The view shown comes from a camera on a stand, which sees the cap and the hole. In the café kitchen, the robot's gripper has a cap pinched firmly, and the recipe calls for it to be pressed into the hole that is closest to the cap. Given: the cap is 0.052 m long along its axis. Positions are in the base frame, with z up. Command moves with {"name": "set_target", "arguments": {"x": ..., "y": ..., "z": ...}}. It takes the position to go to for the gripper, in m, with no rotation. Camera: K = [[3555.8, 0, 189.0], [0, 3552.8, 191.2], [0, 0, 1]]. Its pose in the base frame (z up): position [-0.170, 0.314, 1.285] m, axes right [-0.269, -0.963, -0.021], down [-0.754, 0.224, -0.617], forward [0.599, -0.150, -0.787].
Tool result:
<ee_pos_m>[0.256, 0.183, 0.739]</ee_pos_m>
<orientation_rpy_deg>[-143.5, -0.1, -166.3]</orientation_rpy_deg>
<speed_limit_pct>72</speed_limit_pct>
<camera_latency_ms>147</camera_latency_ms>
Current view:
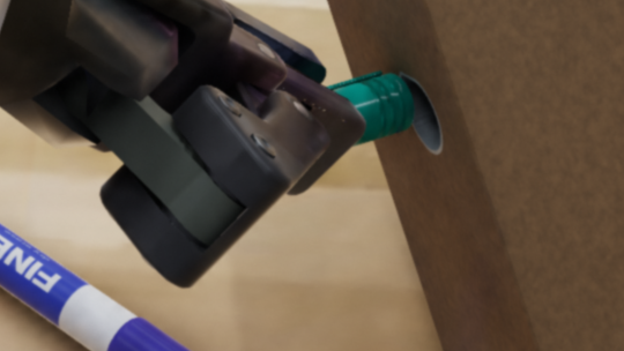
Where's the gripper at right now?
[0.256, 0.183, 0.739]

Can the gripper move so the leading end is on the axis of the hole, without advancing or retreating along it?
{"name": "set_target", "arguments": {"x": 0.249, "y": 0.182, "z": 0.741}}
